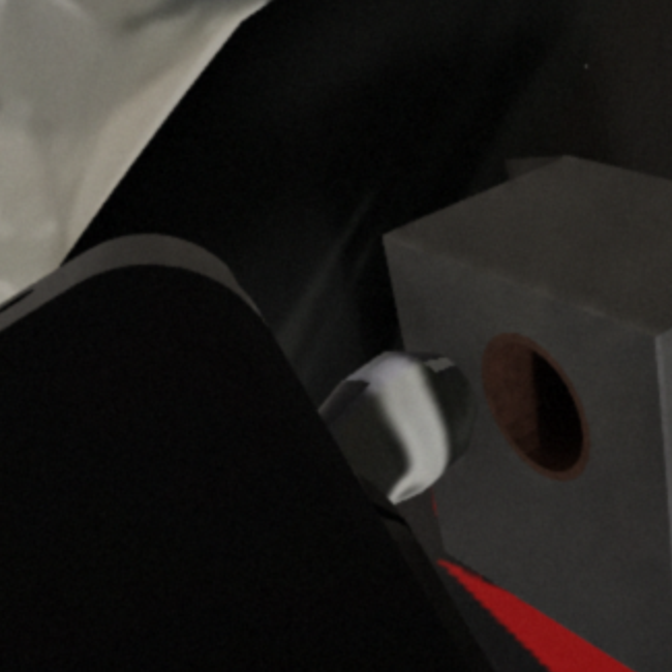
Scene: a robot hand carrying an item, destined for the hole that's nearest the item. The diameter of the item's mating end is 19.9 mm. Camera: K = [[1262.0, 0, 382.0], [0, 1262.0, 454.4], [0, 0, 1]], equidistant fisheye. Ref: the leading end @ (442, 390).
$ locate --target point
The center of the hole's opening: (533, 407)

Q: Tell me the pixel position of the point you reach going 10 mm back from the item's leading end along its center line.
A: (398, 424)
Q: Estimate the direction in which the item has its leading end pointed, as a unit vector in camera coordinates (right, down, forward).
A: [0.68, -0.53, 0.50]
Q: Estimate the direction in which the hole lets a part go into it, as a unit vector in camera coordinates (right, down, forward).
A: [0.80, -0.43, 0.42]
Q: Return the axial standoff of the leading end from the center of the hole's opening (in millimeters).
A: 12.5
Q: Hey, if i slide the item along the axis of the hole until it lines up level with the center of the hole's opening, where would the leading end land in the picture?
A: (504, 357)
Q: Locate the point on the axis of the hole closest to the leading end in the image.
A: (472, 441)
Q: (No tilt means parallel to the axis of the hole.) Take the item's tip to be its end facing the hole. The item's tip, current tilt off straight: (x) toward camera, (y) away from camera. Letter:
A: y
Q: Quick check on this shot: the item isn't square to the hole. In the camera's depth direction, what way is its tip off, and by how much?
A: Away from the camera, 5.7°
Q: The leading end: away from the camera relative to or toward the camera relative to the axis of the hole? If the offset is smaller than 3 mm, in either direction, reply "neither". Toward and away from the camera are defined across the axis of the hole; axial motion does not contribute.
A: neither
